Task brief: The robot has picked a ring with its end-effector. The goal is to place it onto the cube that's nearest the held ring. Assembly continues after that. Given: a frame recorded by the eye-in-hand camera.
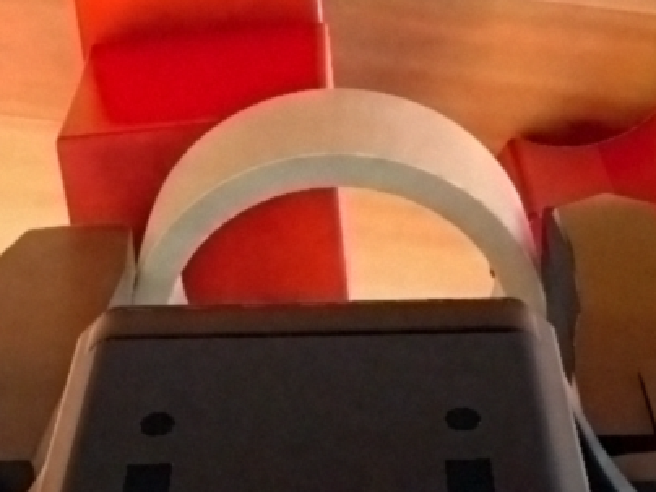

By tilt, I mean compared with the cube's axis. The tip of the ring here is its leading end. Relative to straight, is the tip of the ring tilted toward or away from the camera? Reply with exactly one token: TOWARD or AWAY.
TOWARD

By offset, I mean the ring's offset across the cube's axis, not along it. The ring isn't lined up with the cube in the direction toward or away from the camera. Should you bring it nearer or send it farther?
Farther

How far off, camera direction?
1.3 mm too close to the camera.

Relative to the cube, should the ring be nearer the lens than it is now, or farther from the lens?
Farther

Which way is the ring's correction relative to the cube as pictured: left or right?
Left

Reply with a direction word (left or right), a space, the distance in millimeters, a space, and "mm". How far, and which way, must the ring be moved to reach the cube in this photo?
left 13.9 mm
